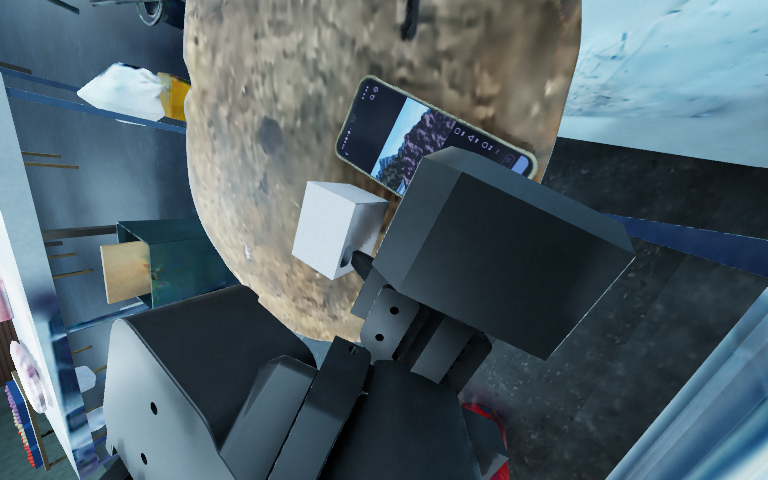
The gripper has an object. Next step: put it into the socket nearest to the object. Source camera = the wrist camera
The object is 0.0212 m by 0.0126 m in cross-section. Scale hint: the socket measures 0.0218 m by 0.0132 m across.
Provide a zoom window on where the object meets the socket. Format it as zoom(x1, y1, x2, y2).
zoom(300, 190, 400, 290)
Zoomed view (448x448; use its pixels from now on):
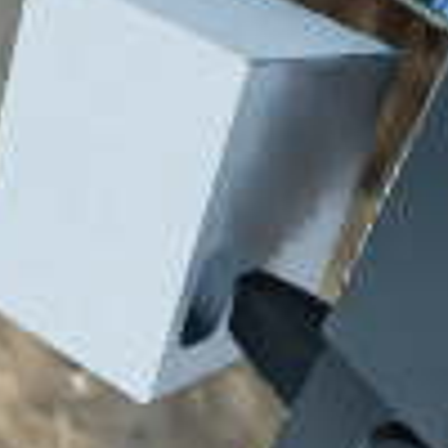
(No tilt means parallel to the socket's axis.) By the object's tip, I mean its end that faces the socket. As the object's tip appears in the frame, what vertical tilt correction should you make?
Tip tilted down
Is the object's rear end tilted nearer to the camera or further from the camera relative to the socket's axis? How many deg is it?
nearer, 8 deg
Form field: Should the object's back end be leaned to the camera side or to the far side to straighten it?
The back end should be leaned 8° to the far side.
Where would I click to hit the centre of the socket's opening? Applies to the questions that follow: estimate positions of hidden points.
(211, 295)
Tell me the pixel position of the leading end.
(241, 299)
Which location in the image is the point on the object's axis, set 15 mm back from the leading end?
(295, 343)
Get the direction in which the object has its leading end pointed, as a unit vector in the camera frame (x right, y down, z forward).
[-0.72, -0.51, 0.48]
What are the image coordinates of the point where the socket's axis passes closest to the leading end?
(232, 308)
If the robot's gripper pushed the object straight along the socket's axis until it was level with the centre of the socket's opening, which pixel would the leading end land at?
(219, 287)
